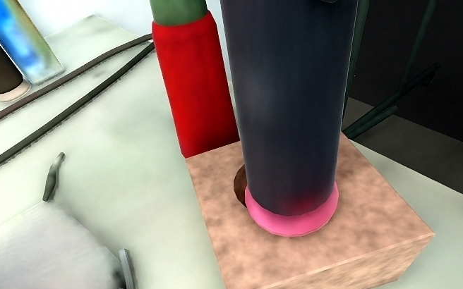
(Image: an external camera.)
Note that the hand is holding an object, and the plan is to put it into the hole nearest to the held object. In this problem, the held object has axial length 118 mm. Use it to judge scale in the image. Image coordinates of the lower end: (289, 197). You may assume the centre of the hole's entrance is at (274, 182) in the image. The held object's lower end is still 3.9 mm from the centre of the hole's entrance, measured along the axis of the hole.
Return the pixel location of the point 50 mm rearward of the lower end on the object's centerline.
(291, 107)
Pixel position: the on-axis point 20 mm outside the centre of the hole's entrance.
(274, 150)
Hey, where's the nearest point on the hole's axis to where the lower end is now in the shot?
(274, 176)
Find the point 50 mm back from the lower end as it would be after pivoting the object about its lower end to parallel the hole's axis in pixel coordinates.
(296, 95)
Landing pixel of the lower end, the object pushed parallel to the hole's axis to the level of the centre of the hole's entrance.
(289, 203)
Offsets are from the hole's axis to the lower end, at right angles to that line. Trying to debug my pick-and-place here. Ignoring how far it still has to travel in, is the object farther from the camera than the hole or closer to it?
Closer
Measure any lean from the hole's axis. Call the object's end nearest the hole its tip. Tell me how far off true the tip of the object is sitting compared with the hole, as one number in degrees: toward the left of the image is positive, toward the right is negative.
-1.5°
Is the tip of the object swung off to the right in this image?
Yes.
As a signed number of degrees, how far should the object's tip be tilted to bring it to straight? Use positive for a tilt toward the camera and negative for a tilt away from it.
+6.3°
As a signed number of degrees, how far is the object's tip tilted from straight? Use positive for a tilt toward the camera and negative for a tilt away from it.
-6.3°
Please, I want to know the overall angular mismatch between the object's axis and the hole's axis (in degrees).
6.4°
